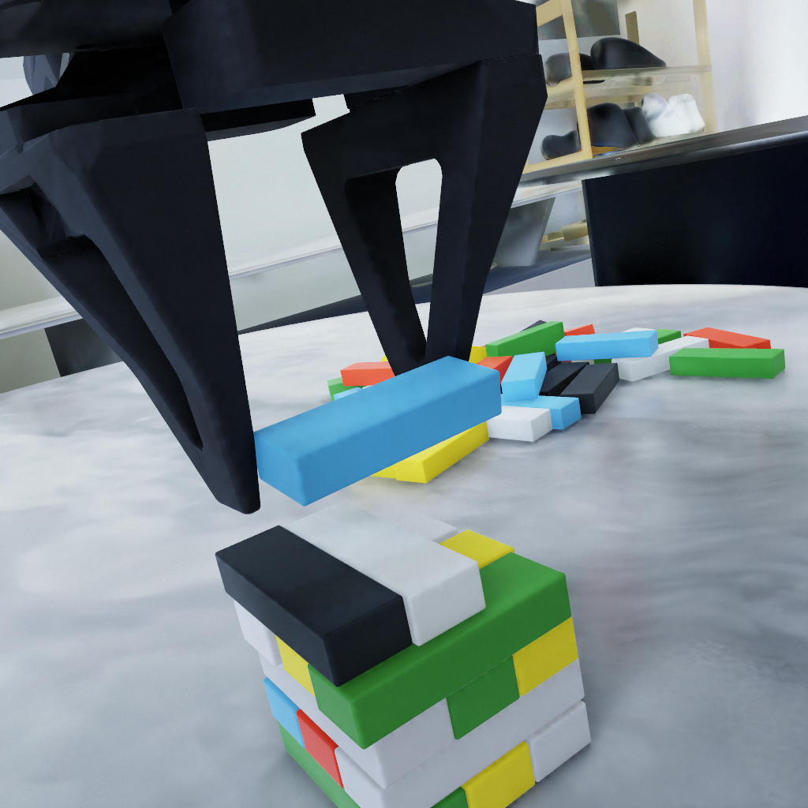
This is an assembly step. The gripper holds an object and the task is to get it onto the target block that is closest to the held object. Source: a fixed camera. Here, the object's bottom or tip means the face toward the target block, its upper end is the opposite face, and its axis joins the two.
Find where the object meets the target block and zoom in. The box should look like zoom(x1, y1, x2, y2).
zoom(210, 280, 640, 710)
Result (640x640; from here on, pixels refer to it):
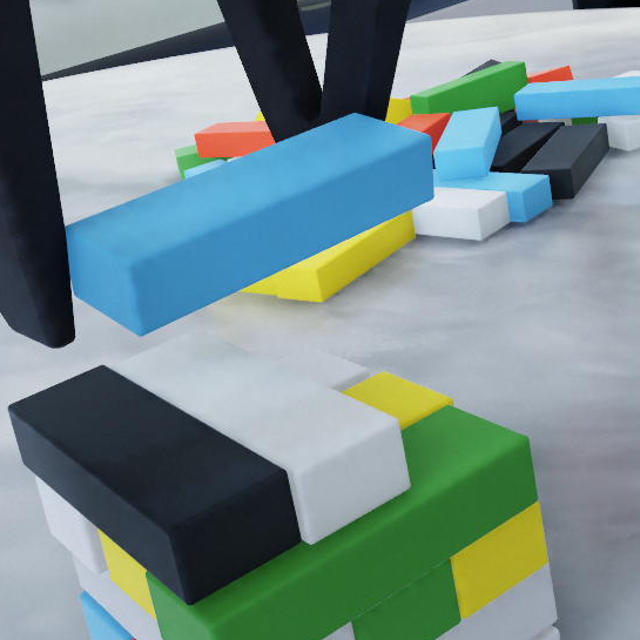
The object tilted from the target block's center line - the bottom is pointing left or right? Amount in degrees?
Left, 5°
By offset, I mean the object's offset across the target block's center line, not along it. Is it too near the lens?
Yes
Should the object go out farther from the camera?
Yes
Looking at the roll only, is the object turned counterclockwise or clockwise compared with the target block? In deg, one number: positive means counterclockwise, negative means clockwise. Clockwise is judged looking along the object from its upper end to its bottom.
+3
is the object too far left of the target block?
yes
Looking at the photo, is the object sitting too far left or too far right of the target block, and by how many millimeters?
Too far left, 9.9 mm
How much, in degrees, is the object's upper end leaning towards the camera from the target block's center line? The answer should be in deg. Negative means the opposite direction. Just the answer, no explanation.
+8
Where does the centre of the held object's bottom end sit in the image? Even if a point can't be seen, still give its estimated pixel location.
[263, 245]
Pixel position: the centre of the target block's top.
[367, 408]
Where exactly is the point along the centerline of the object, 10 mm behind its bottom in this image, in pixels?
[255, 179]
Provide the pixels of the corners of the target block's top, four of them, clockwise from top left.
[280, 420], [382, 368], [456, 396], [350, 455]
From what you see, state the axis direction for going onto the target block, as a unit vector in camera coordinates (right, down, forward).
[0.19, 0.94, 0.27]
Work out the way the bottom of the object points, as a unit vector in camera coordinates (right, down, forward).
[0.10, 0.91, 0.39]
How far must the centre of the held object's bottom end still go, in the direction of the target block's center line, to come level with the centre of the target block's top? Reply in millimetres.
28.7 mm
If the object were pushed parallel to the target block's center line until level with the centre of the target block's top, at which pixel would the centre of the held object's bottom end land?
[302, 430]
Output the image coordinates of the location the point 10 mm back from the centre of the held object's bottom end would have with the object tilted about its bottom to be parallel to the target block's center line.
[249, 177]
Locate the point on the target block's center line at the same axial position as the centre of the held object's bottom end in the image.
[332, 225]
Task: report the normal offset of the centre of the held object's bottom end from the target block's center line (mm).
10.2 mm
